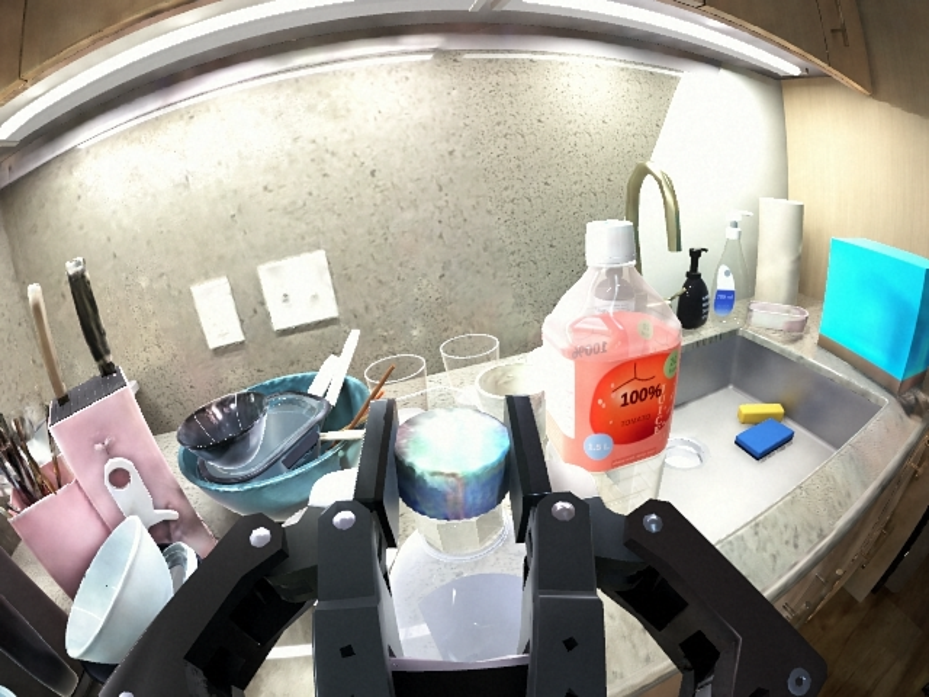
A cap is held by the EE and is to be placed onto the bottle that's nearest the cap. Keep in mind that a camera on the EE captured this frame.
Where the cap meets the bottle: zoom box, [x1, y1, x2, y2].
[350, 410, 540, 600]
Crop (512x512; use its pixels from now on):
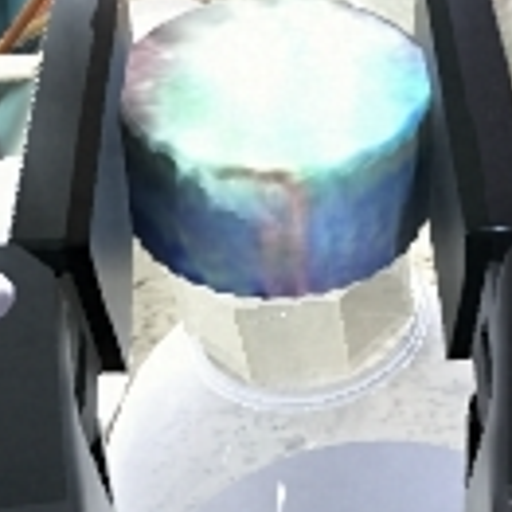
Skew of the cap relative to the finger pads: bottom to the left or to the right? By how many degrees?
1° left
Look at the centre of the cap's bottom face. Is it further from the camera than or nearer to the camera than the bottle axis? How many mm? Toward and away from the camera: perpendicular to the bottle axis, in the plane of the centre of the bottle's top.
0 mm
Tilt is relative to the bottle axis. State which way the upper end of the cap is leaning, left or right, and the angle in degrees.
Right, 7 degrees
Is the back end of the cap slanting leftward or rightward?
It slants rightward.
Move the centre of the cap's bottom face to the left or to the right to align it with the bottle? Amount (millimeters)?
0 mm
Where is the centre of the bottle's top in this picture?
(285, 218)
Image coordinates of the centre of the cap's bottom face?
(277, 192)
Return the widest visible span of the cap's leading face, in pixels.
308
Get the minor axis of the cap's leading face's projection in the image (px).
198
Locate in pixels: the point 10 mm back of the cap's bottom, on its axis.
(275, 119)
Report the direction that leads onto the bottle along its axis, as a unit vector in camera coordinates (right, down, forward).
[0.12, 0.91, 0.39]
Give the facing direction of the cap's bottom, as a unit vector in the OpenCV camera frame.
[0.01, 0.93, 0.37]
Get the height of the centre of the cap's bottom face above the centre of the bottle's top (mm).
5
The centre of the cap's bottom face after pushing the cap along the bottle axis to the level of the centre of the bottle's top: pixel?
(283, 221)
